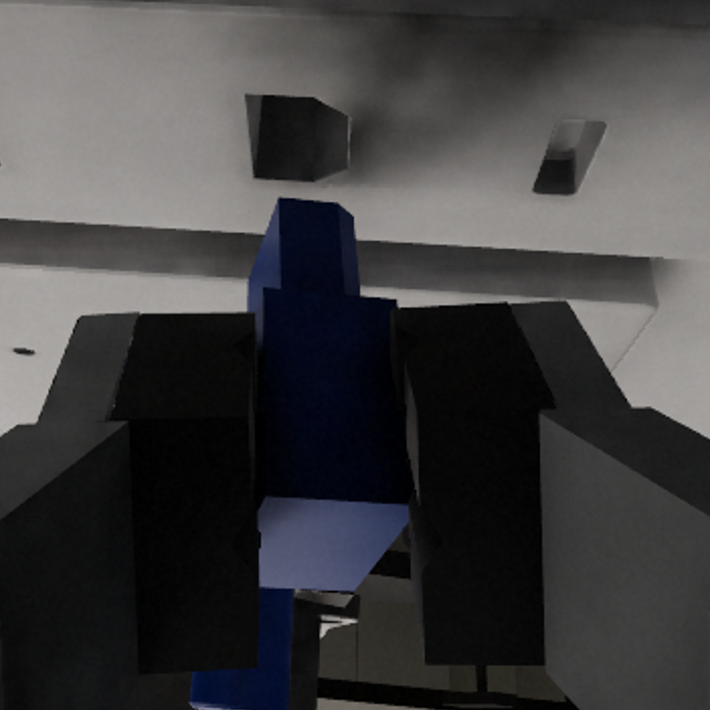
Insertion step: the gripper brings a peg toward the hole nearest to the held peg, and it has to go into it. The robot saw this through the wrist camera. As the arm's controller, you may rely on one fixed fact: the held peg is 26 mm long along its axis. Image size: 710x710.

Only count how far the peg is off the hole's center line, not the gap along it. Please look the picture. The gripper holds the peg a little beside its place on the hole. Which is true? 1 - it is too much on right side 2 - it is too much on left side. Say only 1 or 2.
1
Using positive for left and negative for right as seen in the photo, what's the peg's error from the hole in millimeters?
-1 mm
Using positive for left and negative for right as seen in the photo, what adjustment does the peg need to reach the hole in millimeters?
+1 mm
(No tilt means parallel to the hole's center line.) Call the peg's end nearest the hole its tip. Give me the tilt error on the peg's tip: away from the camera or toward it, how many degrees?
Away from the camera, 9°
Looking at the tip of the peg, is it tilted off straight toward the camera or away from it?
Away
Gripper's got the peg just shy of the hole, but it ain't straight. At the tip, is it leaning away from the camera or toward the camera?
Away
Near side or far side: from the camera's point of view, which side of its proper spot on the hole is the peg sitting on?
Far side
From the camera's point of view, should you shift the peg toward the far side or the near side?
The near side
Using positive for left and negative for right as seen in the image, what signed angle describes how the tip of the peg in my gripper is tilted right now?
5°
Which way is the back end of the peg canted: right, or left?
It's canted right.
